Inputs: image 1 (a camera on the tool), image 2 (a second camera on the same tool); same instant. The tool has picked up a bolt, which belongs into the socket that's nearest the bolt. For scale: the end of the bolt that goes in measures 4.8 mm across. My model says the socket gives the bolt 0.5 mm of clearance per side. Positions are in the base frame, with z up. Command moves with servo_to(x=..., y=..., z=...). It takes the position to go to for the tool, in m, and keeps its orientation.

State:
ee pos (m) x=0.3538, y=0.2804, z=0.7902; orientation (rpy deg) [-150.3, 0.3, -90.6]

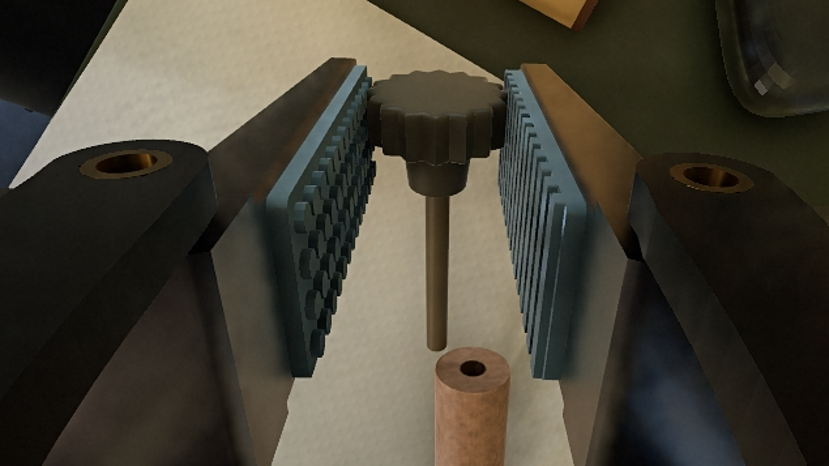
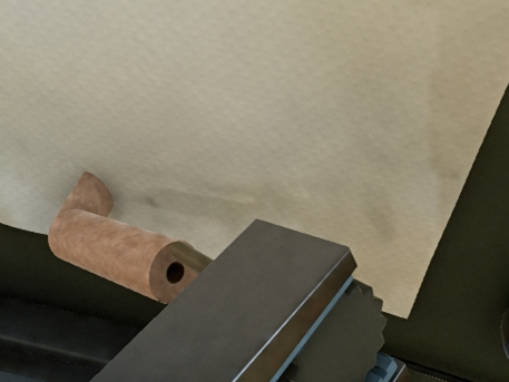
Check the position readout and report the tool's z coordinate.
0.7902
